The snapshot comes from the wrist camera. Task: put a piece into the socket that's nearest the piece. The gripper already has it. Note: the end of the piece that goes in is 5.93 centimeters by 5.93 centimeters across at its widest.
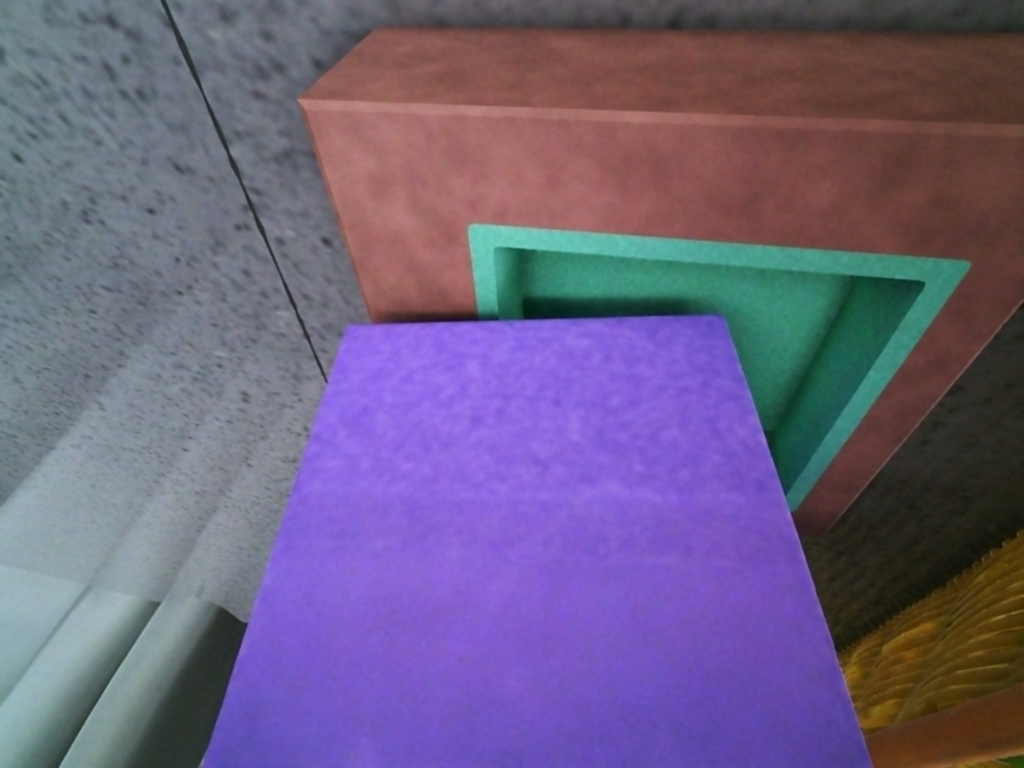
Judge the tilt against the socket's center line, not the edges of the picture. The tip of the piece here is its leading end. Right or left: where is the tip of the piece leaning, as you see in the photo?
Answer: left
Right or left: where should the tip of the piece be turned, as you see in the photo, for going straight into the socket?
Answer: right
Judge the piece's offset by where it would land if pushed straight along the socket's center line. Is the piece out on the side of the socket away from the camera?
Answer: Yes
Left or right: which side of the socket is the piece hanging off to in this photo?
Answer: left
